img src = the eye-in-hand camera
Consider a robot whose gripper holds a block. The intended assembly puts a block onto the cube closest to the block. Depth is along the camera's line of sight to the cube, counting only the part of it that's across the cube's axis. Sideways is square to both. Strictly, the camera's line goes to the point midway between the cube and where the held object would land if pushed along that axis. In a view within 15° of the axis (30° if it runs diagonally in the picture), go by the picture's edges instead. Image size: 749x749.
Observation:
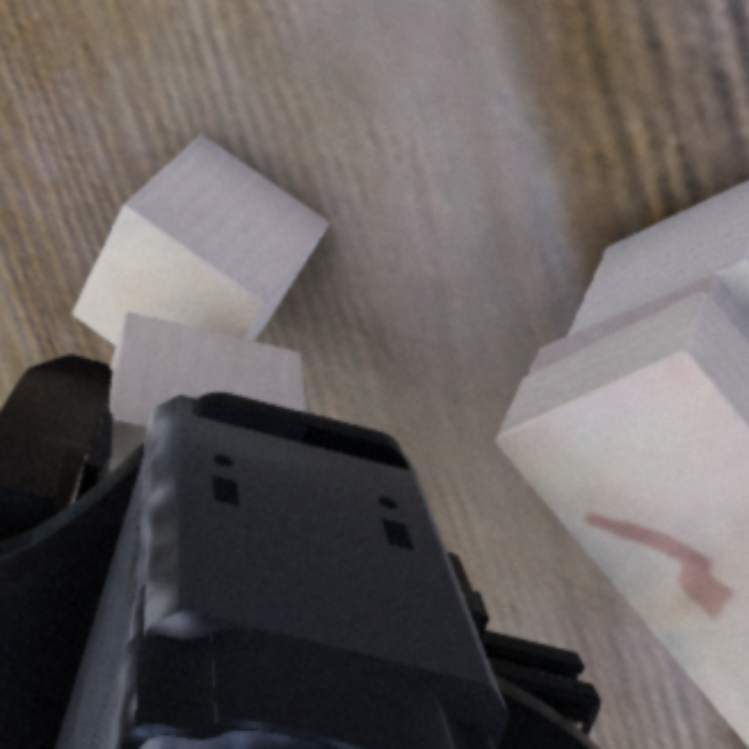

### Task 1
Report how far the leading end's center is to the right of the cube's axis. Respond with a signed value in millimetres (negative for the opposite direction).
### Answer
13.8

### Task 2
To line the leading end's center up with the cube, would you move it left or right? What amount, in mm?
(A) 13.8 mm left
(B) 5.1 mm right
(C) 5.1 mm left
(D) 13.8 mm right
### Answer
A

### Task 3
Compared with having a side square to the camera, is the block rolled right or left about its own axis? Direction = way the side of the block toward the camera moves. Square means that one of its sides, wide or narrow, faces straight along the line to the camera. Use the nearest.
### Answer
Right

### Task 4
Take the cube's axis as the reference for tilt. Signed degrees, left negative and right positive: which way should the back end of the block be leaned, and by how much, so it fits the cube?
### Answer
-19°

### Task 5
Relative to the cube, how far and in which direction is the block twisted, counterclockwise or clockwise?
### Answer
It's twisted 11° counterclockwise.

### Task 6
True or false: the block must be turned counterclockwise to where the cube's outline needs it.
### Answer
False

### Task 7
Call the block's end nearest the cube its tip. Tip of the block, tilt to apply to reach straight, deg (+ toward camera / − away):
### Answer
16°

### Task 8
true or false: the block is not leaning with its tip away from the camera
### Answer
false

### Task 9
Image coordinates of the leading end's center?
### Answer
(191, 400)

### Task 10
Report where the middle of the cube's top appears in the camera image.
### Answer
(162, 310)

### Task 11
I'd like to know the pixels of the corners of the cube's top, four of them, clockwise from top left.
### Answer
(122, 203), (266, 304), (199, 411), (68, 314)

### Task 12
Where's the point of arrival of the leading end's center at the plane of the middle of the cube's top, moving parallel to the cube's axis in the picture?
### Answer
(231, 352)
